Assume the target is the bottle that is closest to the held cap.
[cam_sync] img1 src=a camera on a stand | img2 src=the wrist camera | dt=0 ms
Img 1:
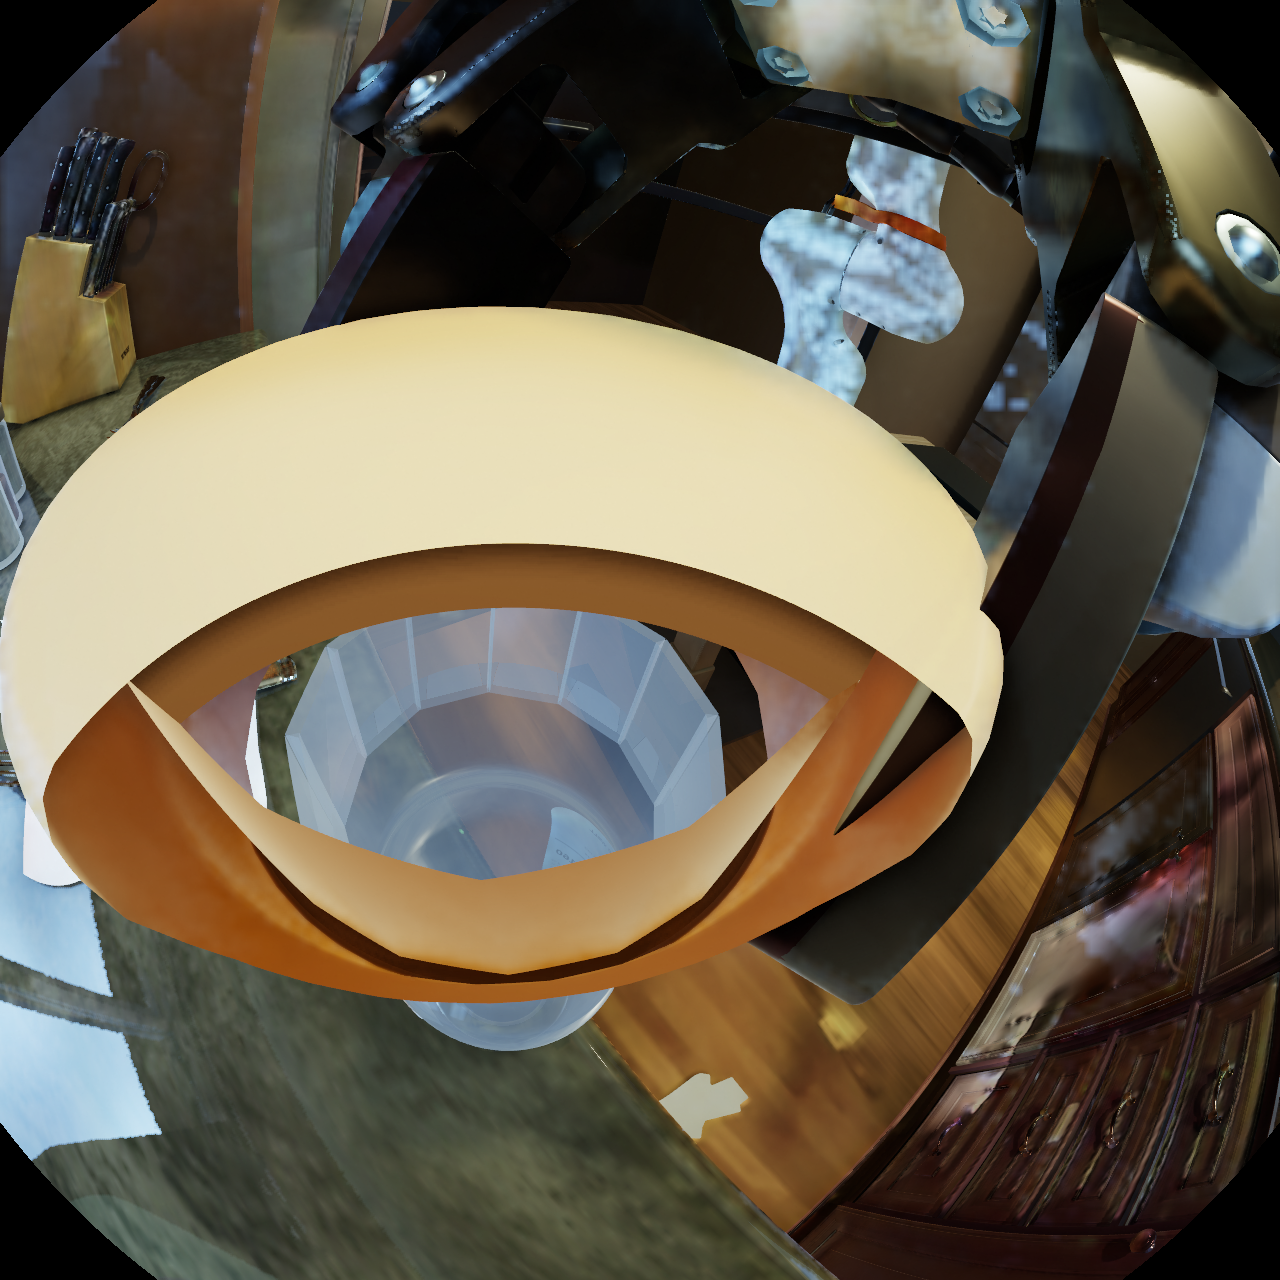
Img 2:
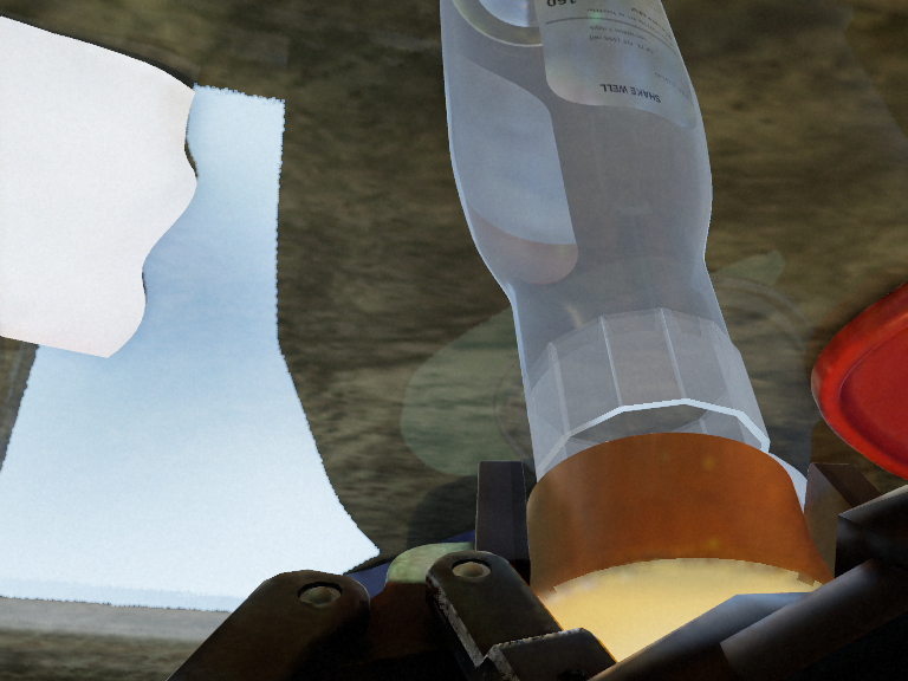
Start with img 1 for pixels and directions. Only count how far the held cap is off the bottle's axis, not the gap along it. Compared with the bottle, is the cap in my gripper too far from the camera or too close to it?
It's too close to the camera.
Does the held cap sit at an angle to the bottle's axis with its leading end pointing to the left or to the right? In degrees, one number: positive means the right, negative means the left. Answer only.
4
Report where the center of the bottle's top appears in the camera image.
[513, 727]
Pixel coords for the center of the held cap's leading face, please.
[503, 696]
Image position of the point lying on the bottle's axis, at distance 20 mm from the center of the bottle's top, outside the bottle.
[535, 550]
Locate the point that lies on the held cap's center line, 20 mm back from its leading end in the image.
[501, 463]
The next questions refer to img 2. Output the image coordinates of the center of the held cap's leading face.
[658, 508]
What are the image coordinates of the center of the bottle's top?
[652, 471]
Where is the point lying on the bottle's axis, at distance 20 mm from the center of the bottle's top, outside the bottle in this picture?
[676, 575]
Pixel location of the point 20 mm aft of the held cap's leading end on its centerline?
[672, 618]
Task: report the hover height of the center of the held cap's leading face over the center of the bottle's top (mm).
6.3 mm
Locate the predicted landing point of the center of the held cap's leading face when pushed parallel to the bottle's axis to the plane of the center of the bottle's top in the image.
[651, 477]
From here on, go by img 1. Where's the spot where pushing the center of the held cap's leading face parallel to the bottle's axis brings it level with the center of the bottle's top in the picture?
[500, 738]
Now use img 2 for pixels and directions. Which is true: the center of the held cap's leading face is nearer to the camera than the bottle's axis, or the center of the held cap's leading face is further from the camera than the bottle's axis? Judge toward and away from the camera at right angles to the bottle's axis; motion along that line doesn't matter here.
further
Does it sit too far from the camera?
Yes.
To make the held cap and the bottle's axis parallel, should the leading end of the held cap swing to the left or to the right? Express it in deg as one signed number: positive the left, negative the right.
5
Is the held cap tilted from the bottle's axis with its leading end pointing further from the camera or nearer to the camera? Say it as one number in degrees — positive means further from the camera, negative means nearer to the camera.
0
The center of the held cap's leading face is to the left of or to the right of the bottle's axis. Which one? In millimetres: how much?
left, 0.4 mm
